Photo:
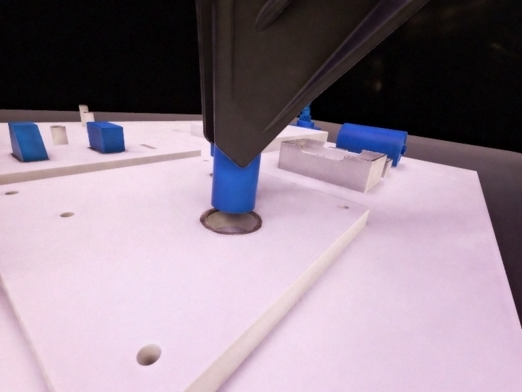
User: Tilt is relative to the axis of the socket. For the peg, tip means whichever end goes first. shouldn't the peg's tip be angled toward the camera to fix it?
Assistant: no
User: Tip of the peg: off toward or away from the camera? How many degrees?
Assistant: Toward, 3°
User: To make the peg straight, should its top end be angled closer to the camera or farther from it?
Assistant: It should be angled closer to the camera.
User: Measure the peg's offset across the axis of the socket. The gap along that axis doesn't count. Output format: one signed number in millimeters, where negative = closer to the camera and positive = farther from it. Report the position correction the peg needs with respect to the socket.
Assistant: -5.2
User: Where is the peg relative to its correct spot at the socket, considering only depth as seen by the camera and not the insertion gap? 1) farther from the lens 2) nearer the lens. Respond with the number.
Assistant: 1
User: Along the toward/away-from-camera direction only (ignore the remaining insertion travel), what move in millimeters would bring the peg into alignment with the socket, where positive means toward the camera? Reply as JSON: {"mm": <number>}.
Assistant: {"mm": 5.2}
